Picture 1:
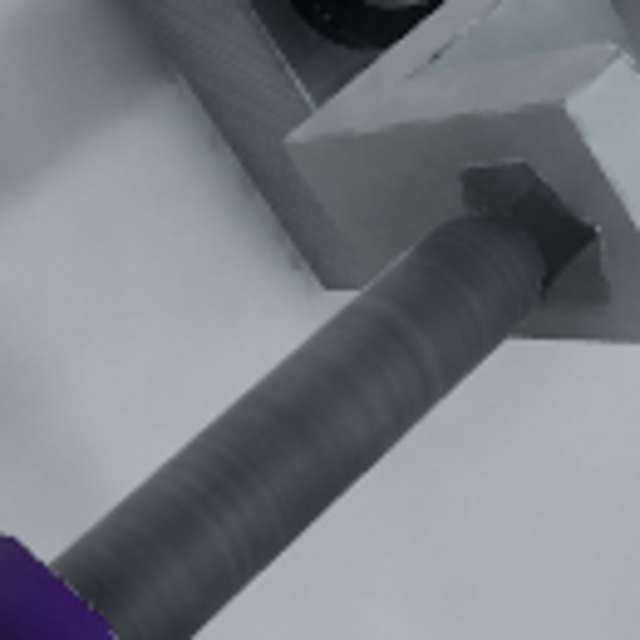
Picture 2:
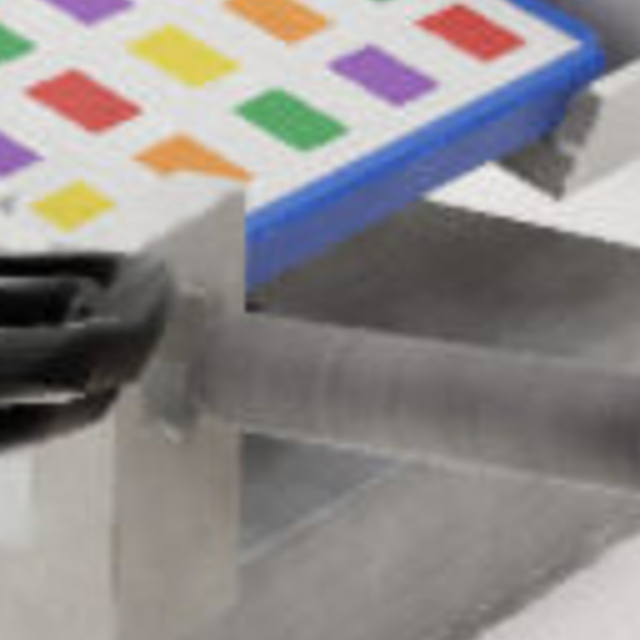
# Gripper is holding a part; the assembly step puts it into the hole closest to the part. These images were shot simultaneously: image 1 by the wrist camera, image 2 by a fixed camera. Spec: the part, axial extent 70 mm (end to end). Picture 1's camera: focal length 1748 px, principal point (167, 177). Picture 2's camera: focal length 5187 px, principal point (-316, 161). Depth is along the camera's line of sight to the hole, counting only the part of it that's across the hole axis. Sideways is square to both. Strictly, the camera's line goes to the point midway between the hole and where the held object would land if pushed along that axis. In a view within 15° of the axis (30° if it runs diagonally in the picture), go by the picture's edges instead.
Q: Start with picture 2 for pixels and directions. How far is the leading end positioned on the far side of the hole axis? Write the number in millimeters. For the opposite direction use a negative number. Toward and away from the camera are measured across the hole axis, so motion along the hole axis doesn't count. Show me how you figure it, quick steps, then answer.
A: Picture 2: leading end at (204, 364), hole at (183, 355)
Picture 1: leading end at (508, 247), hole at (531, 232)
Let g be the gap along the axis, d the offset away from picture 2's camera, and s the offset downward in picture 2
s ≈ 0.3 mm
In picture 2 it looks 1.6 mm out along the axis: 0.89 g + 0.45 d = 1.6
In picture 1 it looks -0.3 mm across the axis (down is positive): 0.67 d - 0.74 s = -0.3
Solving: g = 1.9 mm, d = -0.1 mm
Answer: -0.1
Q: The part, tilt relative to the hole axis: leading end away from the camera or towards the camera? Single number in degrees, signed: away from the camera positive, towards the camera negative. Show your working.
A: If it were straight, the part would be seen about 63° from end-on
It's seen about 58° from end-on
Its rear end leans 63 - 58 = 5° towards the camera, so its leading end points away from the camera
Answer: 5
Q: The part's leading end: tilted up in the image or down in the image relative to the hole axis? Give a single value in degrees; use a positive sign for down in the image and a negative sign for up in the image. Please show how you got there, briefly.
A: Leading end at (204, 364)
30 mm back along its center line: (592, 426)
If it were straight, that would be at (603, 453)
The difference has a component of 24.4 px up in the image
At about 15.32 px/mm, that's 24.4 / 15.32 = 1.6 mm
Its rear end leans asin(1.6 / 30) = 3° that way, so its leading end points down in the image
Answer: 3
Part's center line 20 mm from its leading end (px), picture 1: (296, 441)
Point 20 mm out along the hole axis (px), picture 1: (316, 437)
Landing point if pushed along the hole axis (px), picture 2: (181, 359)
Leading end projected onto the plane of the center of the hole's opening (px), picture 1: (527, 229)
